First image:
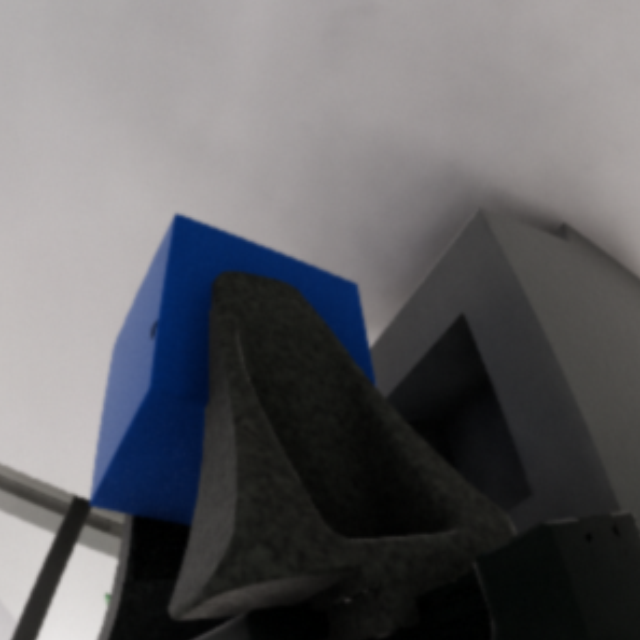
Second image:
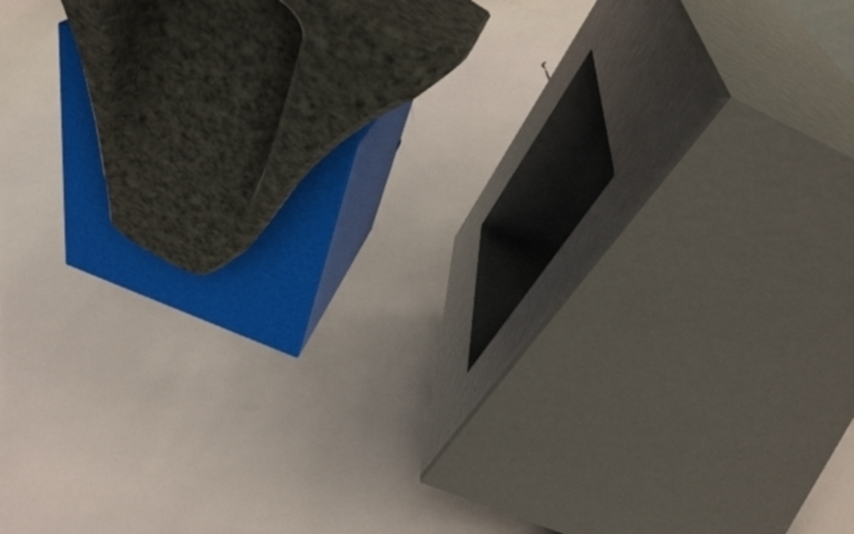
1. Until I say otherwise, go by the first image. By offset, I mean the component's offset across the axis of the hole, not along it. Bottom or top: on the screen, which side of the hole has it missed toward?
top
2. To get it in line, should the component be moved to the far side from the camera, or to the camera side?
To the camera side, 9.8 mm.
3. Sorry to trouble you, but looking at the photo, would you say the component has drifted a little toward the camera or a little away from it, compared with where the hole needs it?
away
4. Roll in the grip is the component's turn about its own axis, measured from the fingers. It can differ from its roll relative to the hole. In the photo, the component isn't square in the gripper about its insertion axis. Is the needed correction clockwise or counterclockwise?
Clockwise
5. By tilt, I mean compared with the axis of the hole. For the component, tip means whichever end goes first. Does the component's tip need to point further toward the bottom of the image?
No
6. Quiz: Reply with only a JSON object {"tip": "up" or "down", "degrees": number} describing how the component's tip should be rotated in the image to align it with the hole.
{"tip": "up", "degrees": 9.7}
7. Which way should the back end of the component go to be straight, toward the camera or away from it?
Away from the camera, by 2.7°.
